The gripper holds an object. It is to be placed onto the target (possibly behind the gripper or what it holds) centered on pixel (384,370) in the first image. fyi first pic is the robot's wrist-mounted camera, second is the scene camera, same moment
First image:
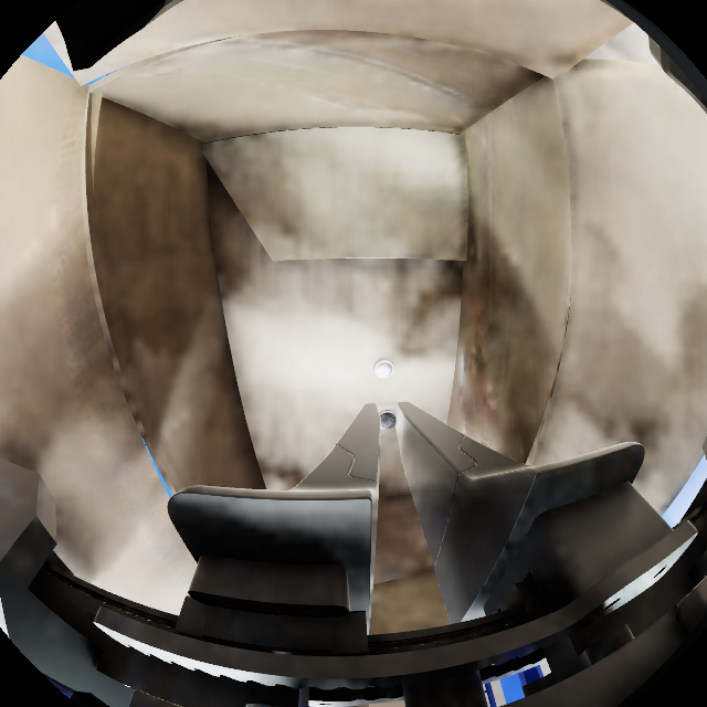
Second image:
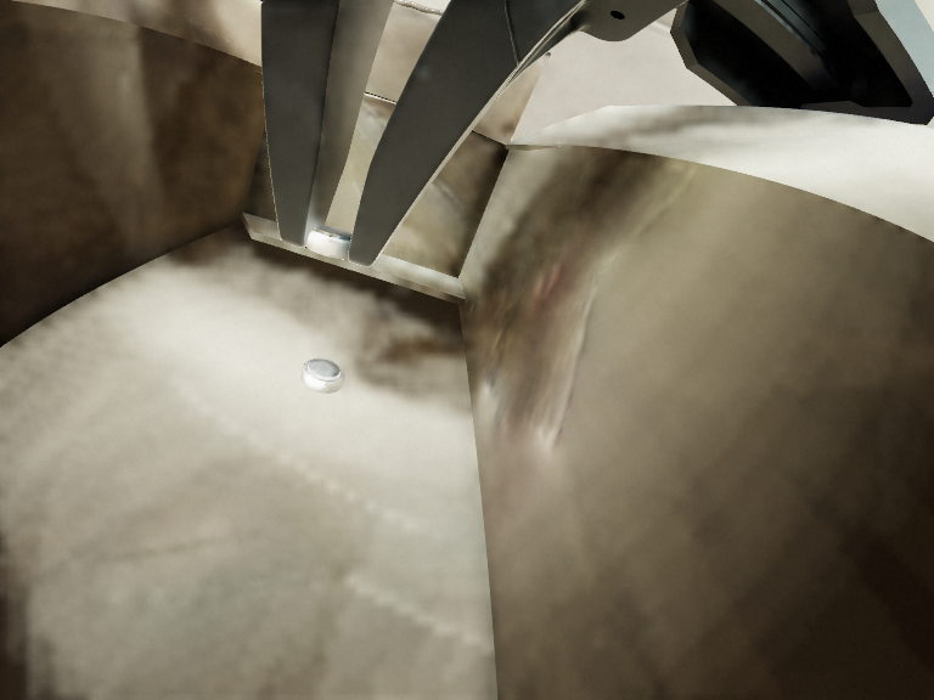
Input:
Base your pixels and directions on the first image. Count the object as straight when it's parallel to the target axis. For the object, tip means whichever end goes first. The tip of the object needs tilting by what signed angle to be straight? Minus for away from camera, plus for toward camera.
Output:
+5°

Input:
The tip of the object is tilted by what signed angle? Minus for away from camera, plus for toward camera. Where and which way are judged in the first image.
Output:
-5°

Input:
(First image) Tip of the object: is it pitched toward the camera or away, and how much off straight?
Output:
Away, 5°

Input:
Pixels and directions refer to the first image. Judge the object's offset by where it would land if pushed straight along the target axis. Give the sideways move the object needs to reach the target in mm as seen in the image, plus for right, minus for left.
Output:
+4.1 mm

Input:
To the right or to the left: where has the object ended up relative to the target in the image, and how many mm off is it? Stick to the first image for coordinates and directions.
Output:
To the left, 4.1 mm

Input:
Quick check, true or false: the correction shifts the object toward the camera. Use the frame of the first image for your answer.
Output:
True

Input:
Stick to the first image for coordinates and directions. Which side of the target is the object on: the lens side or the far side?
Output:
the far side

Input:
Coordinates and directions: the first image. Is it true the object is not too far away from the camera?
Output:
No
